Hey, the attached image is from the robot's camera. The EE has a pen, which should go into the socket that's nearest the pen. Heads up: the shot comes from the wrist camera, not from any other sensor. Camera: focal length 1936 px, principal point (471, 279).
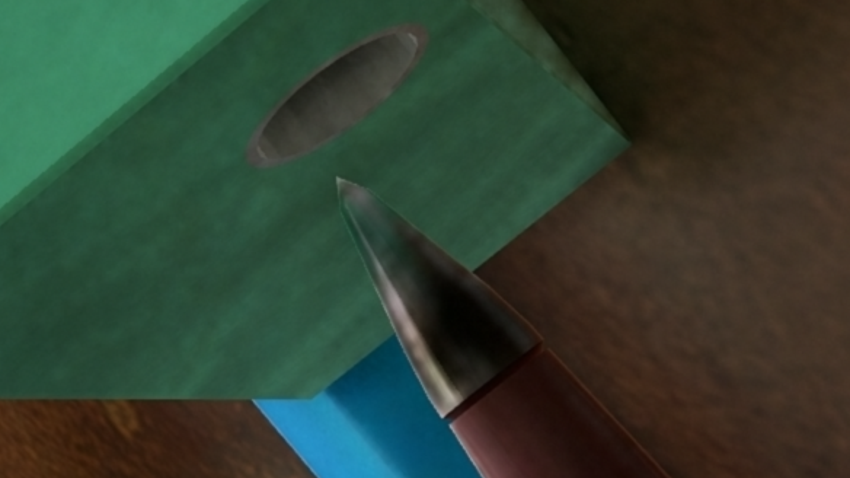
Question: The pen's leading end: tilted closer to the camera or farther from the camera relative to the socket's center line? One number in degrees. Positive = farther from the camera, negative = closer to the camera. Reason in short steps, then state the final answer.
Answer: If it were straight, the pen would be seen about 74° from end-on
It's seen about 81° from end-on
Its back end leans 81 - 74 = 7° farther from the camera, so its leading end points closer to the camera
=> -7

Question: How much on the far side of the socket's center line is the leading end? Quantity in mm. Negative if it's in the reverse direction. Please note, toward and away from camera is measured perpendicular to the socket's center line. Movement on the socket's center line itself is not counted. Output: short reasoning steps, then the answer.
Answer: Leading end at (336, 176), socket at (338, 97)
Gap along the axis ≈ 2.7 mm
Pushed straight in, it lands at (311, 143)
Its miss has a component of 21.9 px farther from the camera
Scale that way ≈ 4.72 px/mm
Offset = 21.9 / 4.72 = 4.6 mm
=> 4.6

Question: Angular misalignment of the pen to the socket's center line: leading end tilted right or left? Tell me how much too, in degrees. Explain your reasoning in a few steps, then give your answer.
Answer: Leading end at (336, 176)
20 mm back along its center line: (527, 424)
If it were straight, that would be at (521, 426)
The difference has a component of 6.0 px right
At about 15.94 px/mm, that's 6.0 / 15.94 = 0.4 mm
Its back end leans asin(0.4 / 20) = 1° that way, so its leading end points left
=> Left, 1 degree

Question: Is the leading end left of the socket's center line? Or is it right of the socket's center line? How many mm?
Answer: Left, 3.1 mm
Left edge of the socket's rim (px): (259, 155)
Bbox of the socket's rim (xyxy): [256, 32, 417, 159]
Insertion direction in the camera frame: [-0.59, -0.79, 0.19]
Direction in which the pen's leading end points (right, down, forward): [-0.61, -0.79, 0.07]
